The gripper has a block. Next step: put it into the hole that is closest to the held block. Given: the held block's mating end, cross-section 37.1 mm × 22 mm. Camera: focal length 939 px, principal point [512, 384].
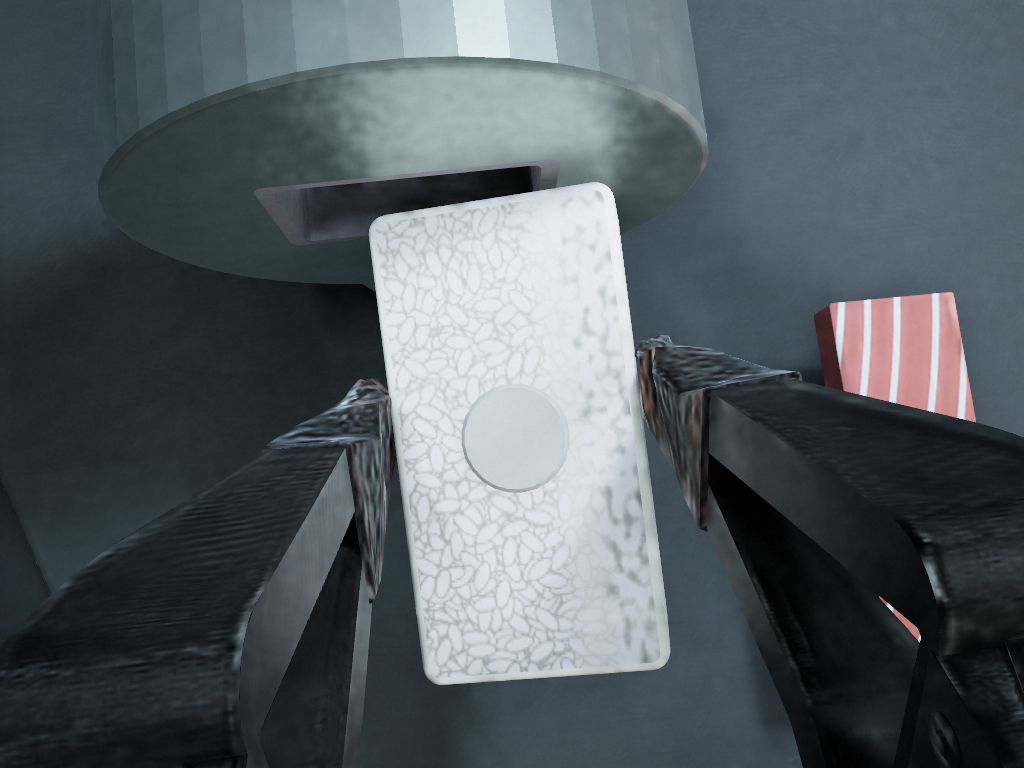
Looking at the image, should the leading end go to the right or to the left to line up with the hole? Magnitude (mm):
12.8 mm left
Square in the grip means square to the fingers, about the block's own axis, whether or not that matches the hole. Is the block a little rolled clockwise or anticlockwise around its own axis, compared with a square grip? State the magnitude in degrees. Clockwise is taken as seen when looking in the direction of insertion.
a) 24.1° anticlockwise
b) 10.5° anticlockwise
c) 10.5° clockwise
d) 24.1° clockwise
b
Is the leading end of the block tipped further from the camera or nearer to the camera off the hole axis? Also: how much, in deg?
7.7° nearer
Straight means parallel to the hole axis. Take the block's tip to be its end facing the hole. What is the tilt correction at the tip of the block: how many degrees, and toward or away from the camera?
7.7° away from the camera
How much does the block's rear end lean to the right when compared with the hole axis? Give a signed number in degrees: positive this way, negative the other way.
1.2
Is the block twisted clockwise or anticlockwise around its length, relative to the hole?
anticlockwise
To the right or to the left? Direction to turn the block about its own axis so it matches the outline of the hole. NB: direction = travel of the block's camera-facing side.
right
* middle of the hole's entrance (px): [415, 206]
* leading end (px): [497, 210]
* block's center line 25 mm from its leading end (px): [517, 367]
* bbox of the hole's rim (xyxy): [272, 164, 541, 241]
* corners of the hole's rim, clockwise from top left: [272, 191], [541, 164], [535, 218], [306, 241]
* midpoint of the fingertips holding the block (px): [513, 373]
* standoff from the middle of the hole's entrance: 2.2 mm
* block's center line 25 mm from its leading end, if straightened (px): [514, 365]
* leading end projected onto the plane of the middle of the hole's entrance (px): [495, 197]
